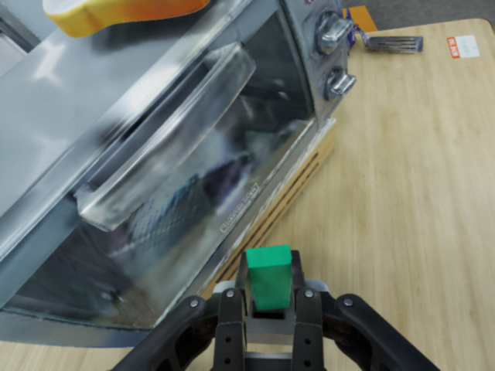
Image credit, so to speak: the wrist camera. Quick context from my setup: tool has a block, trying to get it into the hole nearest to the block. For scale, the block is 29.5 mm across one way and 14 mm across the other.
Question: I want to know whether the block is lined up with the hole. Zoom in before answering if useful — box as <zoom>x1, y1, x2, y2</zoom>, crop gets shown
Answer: <zoom>220, 230, 330, 340</zoom>
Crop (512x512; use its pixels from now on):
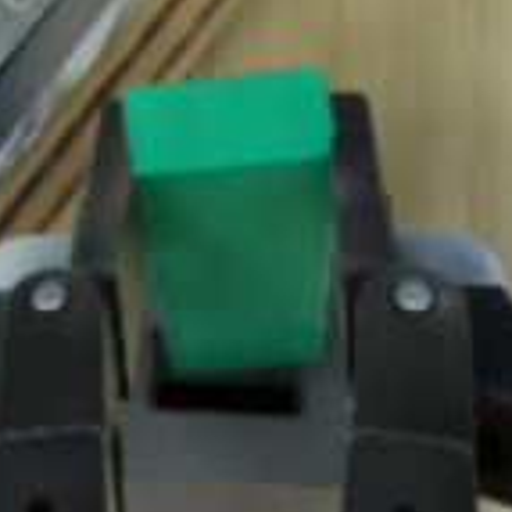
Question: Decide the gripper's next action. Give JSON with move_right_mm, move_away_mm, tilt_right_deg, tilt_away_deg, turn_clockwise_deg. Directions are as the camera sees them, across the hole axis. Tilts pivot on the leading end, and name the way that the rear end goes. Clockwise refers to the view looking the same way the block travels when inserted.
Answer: {"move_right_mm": -3.3, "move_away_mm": -6.9, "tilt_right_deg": 2, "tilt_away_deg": 0, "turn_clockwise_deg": 7}
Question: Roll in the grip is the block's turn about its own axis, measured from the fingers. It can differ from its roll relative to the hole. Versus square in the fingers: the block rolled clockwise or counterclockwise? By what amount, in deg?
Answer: counterclockwise, 6.1 degrees
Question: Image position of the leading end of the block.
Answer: (242, 331)
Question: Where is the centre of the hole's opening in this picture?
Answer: (225, 370)
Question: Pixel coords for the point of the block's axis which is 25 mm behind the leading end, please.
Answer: (239, 285)
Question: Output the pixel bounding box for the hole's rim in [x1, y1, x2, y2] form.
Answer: [145, 325, 305, 417]
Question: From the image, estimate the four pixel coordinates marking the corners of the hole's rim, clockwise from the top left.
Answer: (149, 325), (302, 332), (305, 417), (145, 409)
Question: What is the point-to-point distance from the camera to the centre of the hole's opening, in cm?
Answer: 25.4 cm
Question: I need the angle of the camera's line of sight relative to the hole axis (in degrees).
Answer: 15.5 degrees
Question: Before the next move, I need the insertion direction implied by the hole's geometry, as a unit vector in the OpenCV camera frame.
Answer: [0.07, 0.67, 0.74]
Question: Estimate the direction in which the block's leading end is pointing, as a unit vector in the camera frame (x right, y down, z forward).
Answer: [0.09, 0.67, 0.74]
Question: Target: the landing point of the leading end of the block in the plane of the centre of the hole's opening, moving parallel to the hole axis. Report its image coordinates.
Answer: (242, 333)
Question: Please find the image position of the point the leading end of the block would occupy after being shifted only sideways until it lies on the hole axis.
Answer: (225, 367)
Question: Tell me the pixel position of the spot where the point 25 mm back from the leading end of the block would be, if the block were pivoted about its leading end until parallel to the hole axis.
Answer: (243, 286)
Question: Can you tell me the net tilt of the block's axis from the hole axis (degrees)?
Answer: 1.7 degrees
